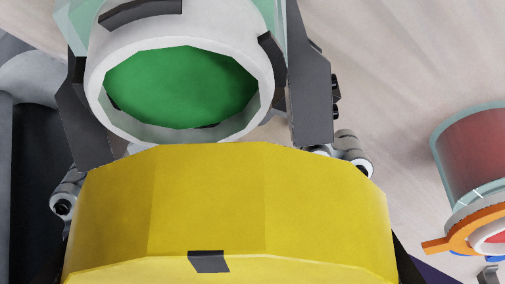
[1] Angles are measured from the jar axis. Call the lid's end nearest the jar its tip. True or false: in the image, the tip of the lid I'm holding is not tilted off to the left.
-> True
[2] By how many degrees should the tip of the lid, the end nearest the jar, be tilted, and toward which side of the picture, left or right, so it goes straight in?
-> 4.3° to the left
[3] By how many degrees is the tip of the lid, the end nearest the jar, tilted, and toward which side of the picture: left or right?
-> 4.3° to the right
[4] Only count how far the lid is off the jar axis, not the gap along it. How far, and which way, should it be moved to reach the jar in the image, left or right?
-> 10.4 mm left
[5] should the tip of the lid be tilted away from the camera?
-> yes
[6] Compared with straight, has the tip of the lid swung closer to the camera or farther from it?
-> closer
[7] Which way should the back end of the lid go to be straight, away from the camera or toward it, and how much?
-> Toward the camera, 4.7 degrees.
